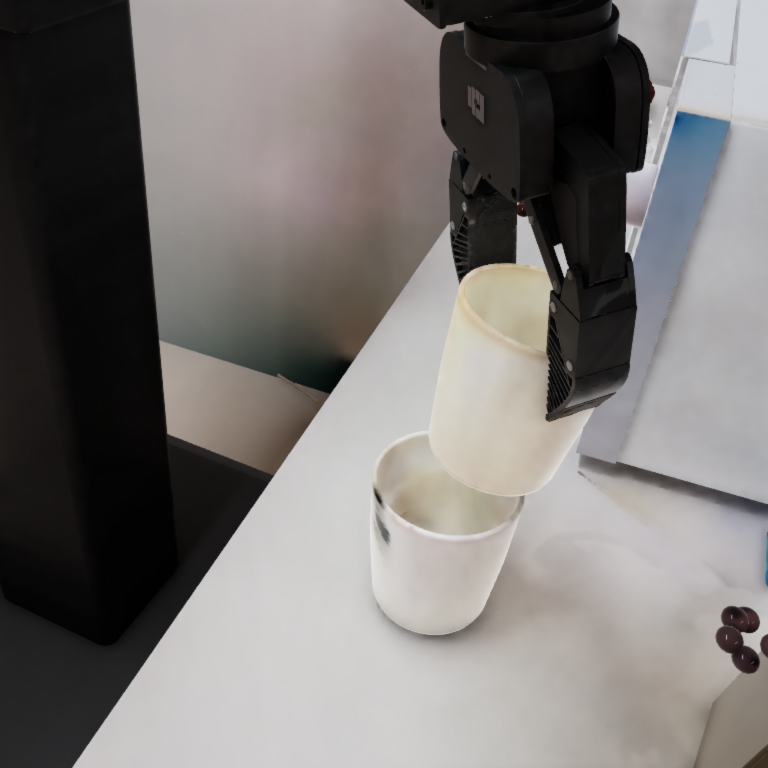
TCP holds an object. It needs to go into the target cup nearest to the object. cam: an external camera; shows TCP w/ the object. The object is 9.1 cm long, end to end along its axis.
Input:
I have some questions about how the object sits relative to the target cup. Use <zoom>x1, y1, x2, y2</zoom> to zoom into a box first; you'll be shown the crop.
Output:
<zoom>330, 220, 700, 590</zoom>
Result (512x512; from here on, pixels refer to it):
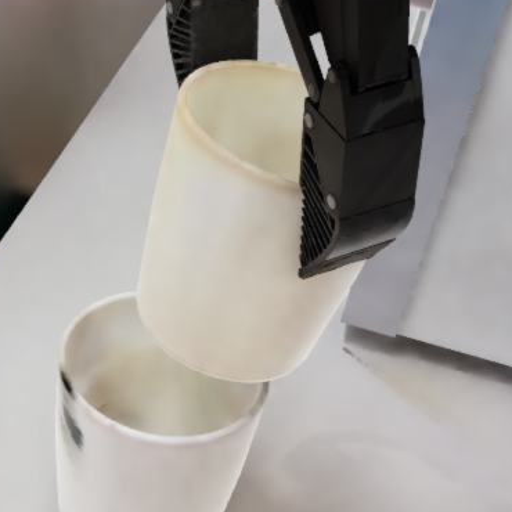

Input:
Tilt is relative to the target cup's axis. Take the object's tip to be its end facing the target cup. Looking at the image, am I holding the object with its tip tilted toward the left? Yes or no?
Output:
Yes

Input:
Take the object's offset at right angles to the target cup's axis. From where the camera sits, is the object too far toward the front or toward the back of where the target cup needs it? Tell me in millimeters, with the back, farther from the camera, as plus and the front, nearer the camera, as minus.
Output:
+7.5 mm

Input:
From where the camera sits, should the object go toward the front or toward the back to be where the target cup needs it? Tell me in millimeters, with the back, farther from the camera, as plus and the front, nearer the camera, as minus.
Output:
-7.5 mm

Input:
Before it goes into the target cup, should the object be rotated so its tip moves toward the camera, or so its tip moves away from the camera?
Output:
It should be rotated so its tip moves away from the camera.

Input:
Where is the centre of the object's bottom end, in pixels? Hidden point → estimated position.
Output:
x=220, y=324

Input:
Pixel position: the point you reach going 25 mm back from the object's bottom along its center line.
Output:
x=240, y=273

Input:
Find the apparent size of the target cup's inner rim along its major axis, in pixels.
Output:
201

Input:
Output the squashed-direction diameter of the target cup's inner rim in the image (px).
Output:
139

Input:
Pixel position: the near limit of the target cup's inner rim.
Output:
x=148, y=433

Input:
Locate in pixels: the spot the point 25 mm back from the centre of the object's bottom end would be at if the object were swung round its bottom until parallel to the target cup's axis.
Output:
x=231, y=273

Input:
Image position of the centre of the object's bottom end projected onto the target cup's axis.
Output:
x=170, y=327

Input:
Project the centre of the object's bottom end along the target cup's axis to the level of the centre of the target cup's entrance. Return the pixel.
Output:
x=213, y=356
